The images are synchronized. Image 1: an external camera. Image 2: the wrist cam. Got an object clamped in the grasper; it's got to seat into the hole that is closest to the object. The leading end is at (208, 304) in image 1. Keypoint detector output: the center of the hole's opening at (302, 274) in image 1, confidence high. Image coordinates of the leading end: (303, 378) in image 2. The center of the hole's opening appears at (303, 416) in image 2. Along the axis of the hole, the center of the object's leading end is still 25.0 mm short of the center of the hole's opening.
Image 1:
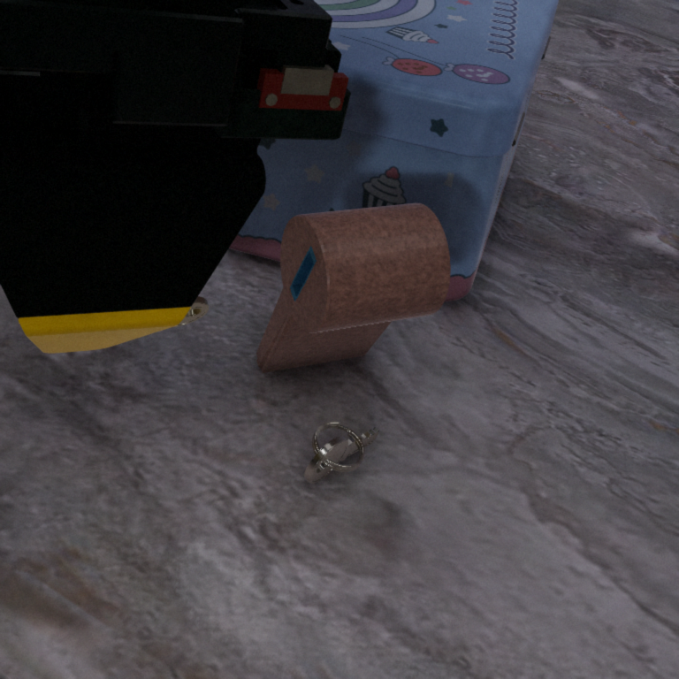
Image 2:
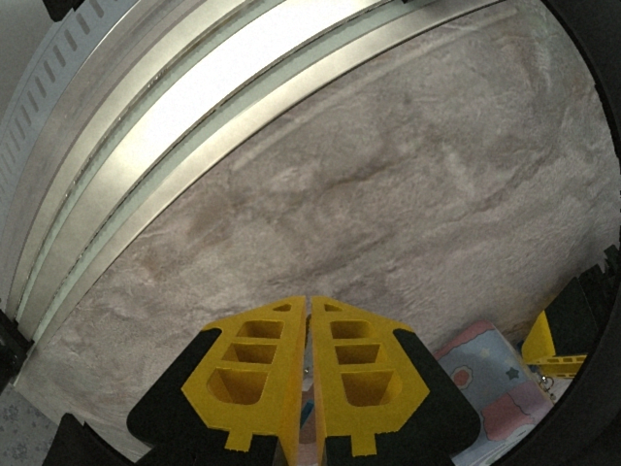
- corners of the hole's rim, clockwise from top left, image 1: (309, 250), (313, 263), (296, 297), (292, 284)
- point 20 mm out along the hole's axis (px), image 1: (229, 284)
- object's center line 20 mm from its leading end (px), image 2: (308, 340)
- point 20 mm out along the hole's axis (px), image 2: (302, 395)
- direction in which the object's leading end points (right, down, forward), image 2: [-0.10, 0.98, 0.18]
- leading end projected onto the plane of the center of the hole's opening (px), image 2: (304, 406)
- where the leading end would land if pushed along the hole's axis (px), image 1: (299, 292)

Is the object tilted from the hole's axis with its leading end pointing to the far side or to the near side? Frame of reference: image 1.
near side

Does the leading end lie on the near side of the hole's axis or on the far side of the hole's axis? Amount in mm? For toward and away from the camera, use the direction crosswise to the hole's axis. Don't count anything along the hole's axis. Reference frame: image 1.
4 mm to the far side

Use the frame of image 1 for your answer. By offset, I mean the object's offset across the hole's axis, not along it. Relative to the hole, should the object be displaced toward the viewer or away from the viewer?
Toward the viewer

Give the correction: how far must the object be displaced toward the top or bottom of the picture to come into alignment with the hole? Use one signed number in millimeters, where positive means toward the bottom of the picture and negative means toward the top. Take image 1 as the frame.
-4 mm

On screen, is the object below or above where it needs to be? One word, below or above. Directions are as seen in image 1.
below

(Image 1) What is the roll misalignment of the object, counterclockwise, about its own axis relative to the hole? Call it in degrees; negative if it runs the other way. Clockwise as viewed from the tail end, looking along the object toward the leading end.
-6

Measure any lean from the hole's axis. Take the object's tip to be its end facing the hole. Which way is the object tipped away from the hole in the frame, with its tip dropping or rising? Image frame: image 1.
rising

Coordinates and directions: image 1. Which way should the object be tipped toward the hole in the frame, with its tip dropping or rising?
dropping
